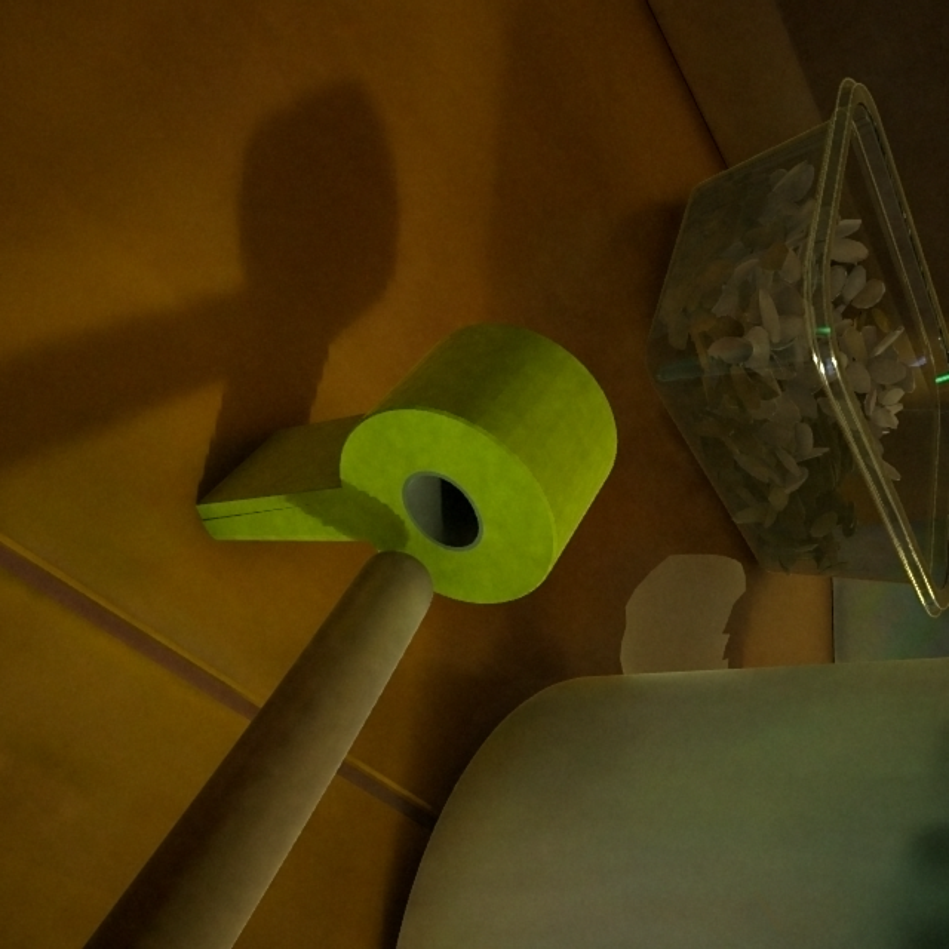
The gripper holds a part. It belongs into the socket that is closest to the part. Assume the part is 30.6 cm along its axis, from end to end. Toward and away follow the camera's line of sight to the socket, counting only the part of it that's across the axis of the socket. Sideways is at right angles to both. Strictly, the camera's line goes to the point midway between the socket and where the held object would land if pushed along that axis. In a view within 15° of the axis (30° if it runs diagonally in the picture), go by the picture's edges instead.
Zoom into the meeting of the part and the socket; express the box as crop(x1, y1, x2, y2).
crop(250, 420, 560, 730)
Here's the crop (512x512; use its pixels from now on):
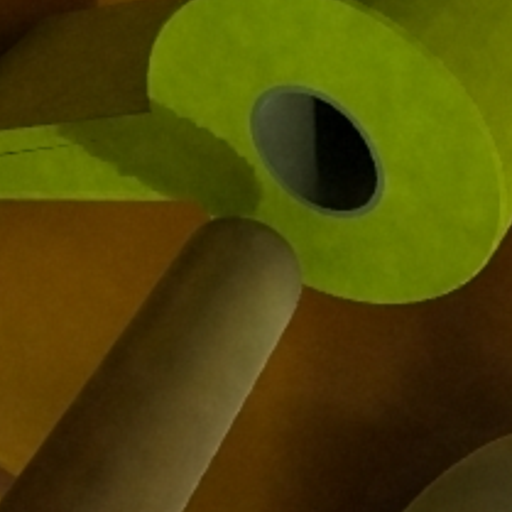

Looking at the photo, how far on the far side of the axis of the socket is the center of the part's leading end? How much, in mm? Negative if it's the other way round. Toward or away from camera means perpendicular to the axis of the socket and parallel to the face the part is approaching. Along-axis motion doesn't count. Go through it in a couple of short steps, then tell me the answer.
Leading end at (253, 255), socket at (316, 152)
Gap along the axis ≈ 6.8 mm
Pushed straight in, it lands at (287, 211)
Its miss has a component of 63.9 px further from the camera
Scale that way ≈ 6.83 px/mm
Offset = 63.9 / 6.83 = 9.4 mm
Answer: +9.4

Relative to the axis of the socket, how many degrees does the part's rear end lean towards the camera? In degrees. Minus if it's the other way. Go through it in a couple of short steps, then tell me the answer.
If it were straight, the part would be seen about 53° from end-on
It's seen about 42° from end-on
Its rear end leans 53 - 42 = 11° nearer to the camera, so its leading end points further from the camera
Answer: +11

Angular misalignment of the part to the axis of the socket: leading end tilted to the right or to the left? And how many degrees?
Left, 4 deg

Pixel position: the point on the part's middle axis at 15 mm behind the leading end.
(191, 355)

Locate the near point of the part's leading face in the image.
(279, 220)

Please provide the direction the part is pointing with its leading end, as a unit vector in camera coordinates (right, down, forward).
[0.30, -0.49, 0.82]

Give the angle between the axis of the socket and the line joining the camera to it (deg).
49 deg
